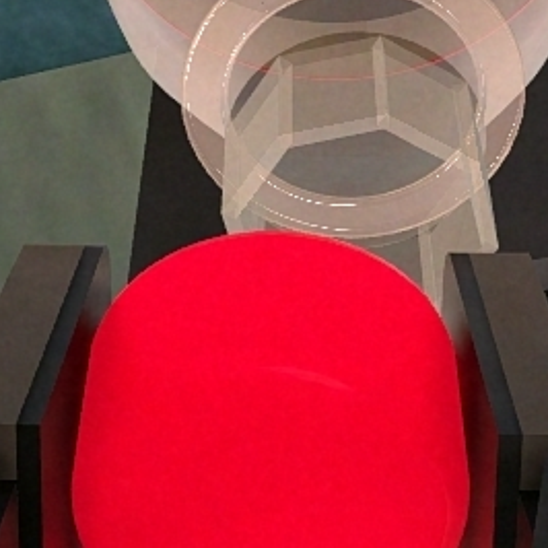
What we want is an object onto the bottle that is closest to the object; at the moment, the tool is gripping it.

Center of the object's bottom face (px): [272, 367]
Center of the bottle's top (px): [360, 230]
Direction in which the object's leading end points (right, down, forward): [-0.01, -0.55, 0.84]
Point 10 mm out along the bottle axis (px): [363, 303]
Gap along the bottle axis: 15 mm
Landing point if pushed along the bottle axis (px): [275, 257]
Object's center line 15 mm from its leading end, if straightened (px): [270, 500]
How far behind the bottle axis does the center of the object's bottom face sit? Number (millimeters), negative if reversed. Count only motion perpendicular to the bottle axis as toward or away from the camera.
3
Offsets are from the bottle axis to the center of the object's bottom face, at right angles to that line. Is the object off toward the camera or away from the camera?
away from the camera
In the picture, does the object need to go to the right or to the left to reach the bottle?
It needs to go to the right.
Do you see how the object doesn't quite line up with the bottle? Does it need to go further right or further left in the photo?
It needs to go further right.
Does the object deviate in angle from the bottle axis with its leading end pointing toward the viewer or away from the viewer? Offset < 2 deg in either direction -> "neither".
neither
